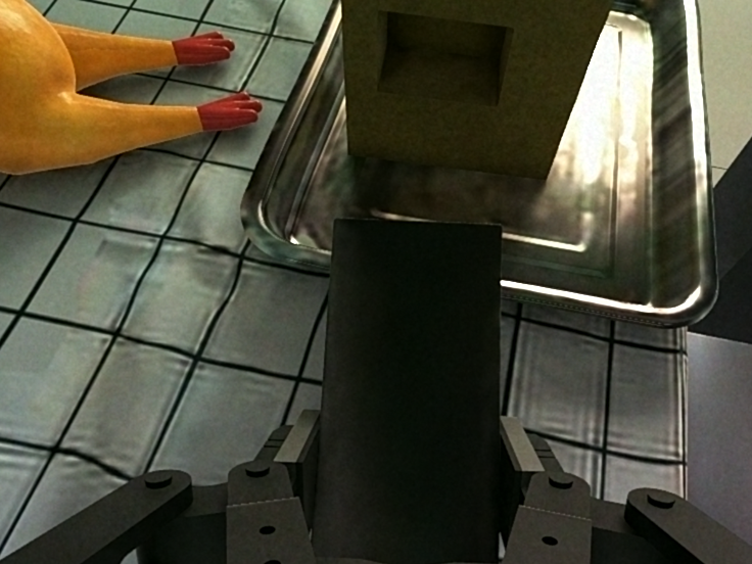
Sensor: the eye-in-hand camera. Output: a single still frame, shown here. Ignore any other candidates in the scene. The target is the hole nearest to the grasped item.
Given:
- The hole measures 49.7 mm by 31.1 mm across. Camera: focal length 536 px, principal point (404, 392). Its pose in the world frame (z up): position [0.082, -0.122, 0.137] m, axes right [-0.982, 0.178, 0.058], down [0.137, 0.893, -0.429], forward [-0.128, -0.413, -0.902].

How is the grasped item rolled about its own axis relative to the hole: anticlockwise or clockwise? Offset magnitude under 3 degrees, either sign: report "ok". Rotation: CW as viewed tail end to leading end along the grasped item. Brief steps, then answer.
Across its leading end, its midline runs from (339, 242) to (495, 247)
Matched to the hole, that would run from (339, 240) to (495, 249)
So it's rolled about 2° anticlockwise
Answer: ok
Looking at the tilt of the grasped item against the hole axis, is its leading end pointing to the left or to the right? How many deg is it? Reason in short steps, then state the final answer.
Leading end at (417, 244)
50 mm back along its center line: (411, 402)
If it were straight, that would be at (398, 388)
The difference has a component of 14.8 px to the right
At about 3.59 px/mm, that's 14.8 / 3.59 = 4.1 mm
Its tail end leans asin(4.1 / 50) = 5° that way, so its leading end points to the left
Answer: 5 degrees left
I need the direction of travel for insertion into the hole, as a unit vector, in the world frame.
[-0.29, -0.96, 0.00]
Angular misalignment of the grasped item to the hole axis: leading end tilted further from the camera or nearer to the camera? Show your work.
If it were straight, the grasped item would be seen about 49° from end-on
It's seen about 61° from end-on
Its tail end leans 61 - 49 = 12° further from the camera, so its leading end points nearer to the camera
Answer: nearer
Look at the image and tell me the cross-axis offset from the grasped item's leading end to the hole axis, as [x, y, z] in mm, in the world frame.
[0.0, 0.0, 0.2]
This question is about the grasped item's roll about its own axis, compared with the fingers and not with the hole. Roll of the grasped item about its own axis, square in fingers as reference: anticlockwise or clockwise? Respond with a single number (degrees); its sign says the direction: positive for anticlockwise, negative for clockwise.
0
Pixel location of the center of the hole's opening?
(441, 61)
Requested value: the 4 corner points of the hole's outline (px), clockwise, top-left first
(377, 10), (515, 27), (497, 107), (376, 91)
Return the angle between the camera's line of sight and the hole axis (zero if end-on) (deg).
33
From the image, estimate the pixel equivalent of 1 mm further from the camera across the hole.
2.6
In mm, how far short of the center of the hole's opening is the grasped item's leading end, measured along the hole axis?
90.0 mm
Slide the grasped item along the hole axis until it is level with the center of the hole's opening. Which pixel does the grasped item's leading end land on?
(441, 62)
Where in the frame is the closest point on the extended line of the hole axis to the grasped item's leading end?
(417, 244)
